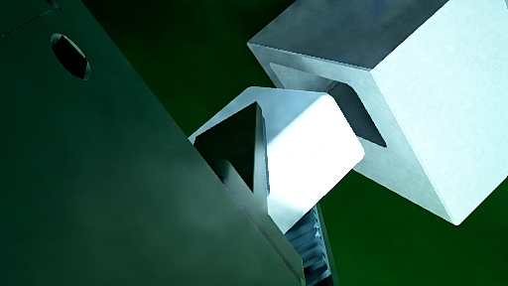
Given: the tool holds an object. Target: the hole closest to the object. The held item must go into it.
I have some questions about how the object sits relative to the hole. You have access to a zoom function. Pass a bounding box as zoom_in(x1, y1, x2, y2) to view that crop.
zoom_in(220, 0, 420, 200)
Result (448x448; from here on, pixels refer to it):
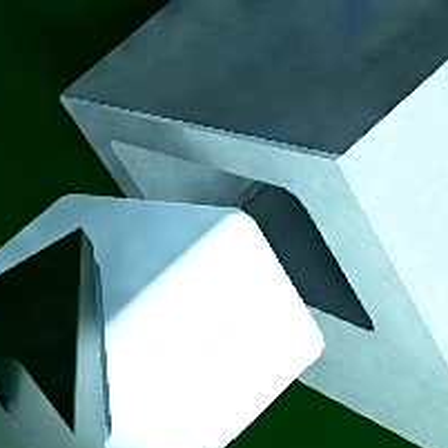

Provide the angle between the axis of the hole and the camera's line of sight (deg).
73°

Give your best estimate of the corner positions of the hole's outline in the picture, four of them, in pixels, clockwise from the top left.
(105, 138), (296, 191), (381, 336), (180, 250)

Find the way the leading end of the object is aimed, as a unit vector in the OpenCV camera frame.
[0.73, -0.64, 0.25]

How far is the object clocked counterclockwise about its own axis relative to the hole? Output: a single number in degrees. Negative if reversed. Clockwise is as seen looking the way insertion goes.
5

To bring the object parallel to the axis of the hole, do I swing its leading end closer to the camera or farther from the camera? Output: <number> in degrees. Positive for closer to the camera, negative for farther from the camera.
6

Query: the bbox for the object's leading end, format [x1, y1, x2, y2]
[70, 188, 335, 342]

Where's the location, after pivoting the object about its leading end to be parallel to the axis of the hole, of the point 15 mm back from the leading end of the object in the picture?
(119, 316)

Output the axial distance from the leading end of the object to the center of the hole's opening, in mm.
8.6 mm

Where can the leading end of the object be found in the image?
(187, 256)

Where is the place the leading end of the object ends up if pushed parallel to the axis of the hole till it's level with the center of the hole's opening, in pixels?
(225, 222)

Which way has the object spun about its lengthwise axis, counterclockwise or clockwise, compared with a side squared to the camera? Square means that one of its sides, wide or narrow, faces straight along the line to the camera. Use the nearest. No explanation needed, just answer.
clockwise

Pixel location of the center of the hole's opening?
(227, 226)
